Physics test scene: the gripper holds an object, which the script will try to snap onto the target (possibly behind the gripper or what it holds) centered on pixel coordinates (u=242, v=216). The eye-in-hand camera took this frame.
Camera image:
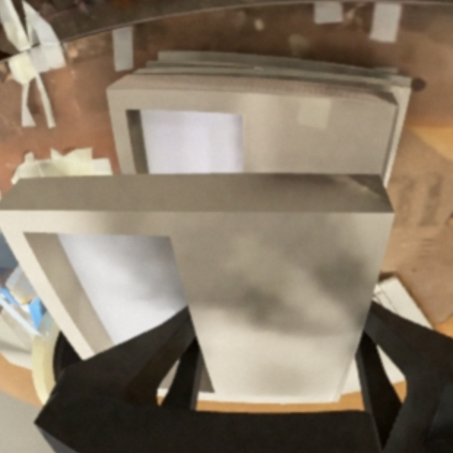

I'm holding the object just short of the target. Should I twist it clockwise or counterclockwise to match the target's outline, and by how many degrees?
Clockwise, 2 degrees.
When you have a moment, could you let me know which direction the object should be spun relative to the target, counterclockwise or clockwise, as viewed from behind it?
Clockwise
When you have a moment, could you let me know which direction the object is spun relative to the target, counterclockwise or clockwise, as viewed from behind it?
Counterclockwise
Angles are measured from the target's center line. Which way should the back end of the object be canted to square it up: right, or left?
It should be canted left.
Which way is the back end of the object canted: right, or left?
It's canted right.
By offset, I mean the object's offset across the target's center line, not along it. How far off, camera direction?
13 mm too far from the camera.
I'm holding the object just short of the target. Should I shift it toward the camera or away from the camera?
I should shift it toward the camera.
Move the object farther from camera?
No
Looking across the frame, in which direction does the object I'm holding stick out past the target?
To the left.
